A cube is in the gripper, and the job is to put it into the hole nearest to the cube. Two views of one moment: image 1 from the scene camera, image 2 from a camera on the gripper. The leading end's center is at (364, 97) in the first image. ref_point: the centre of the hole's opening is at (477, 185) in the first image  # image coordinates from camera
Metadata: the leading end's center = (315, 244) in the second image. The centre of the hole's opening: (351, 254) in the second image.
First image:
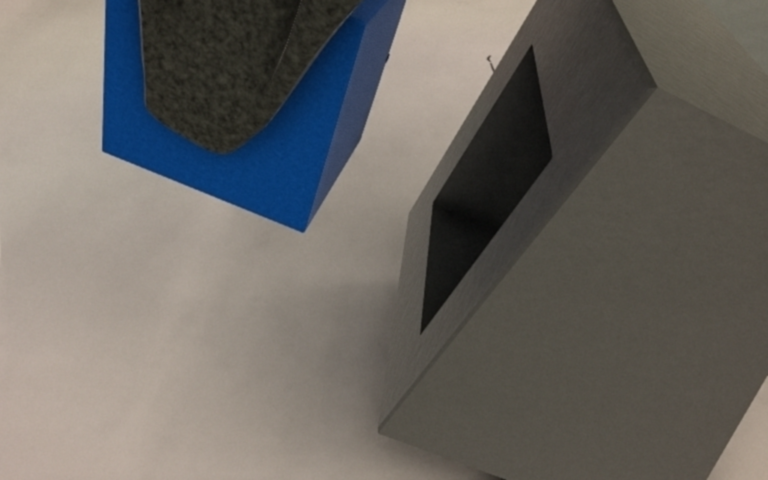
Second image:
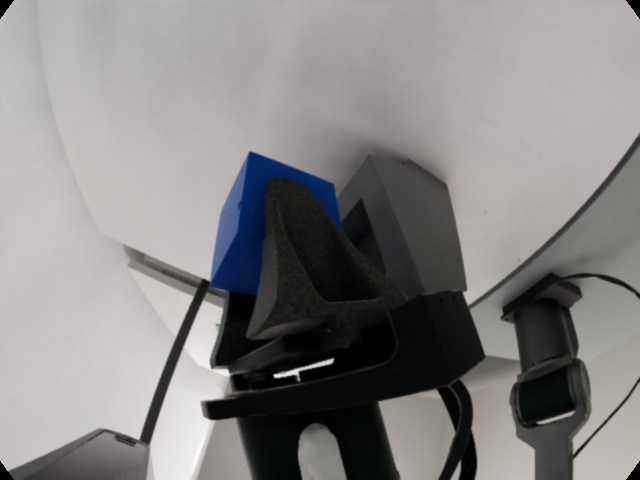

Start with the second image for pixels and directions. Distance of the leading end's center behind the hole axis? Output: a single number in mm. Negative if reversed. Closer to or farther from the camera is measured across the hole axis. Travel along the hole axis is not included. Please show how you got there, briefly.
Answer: The second image: leading end at (315, 244), hole at (351, 254)
The first image: leading end at (364, 97), hole at (477, 185)
Let g be the gap along the axis, d the offset away from the second image's camera, and s the offset downward in the second image
s ≈ -4.1 mm
In the second image it looks 19.5 mm out along the axis: 0.83 g + 0.55 d + 0.01 s = 19.5
In the first image it looks -7.9 mm across the axis (down is positive): 0.89 d - 0.45 s = -7.9
Solving: g = 30.8 mm, d = -10.9 mm
=> -10.9
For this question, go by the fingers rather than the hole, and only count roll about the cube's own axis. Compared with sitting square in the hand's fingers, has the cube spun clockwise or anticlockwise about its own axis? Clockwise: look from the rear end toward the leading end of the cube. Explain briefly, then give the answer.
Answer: Across its leading end, its midline runs from (312, 210) to (319, 285)
Square in the fingers, that would run from (312, 210) to (318, 286)
So it's rolled about 2° anticlockwise
=> Anticlockwise
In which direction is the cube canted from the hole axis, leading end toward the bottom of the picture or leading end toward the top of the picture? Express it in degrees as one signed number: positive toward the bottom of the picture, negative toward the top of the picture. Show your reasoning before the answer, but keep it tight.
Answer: Leading end at (315, 244)
30 mm back along its center line: (264, 230)
If it were straight, that would be at (261, 240)
The difference has a component of 10.1 px toward the top of the picture
At about 2.01 px/mm, that's 10.1 / 2.01 = 5.0 mm
Its rear end leans asin(5.0 / 30) = 10° that way, so its leading end points toward the bottom of the picture
=> 10
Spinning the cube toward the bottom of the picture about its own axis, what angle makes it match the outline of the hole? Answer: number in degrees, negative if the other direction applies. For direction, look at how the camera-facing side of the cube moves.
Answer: 1
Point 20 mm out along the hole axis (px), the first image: (397, 149)
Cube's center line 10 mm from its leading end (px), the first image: (324, 80)
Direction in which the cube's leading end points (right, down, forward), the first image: [0.93, 0.38, 0.00]
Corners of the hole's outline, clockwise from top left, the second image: (361, 197), (386, 272), (340, 306), (325, 241)
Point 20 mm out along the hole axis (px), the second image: (323, 252)
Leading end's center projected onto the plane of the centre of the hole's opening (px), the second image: (361, 248)
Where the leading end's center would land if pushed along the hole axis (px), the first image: (482, 151)
